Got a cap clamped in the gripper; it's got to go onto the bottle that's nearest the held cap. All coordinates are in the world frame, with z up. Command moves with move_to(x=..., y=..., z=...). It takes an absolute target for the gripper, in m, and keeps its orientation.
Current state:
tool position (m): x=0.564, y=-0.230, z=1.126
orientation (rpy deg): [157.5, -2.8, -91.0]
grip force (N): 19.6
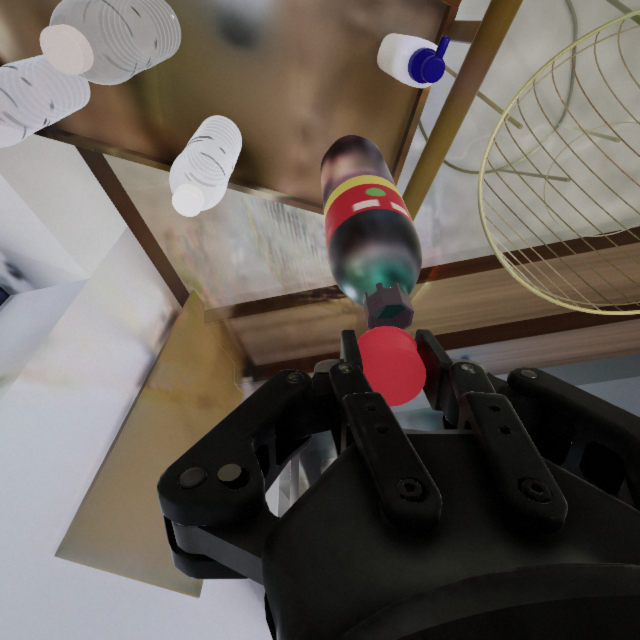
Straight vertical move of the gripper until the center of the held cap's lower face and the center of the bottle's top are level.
move_to(x=0.564, y=-0.230, z=1.100)

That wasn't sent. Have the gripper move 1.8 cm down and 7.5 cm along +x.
move_to(x=0.639, y=-0.230, z=1.108)
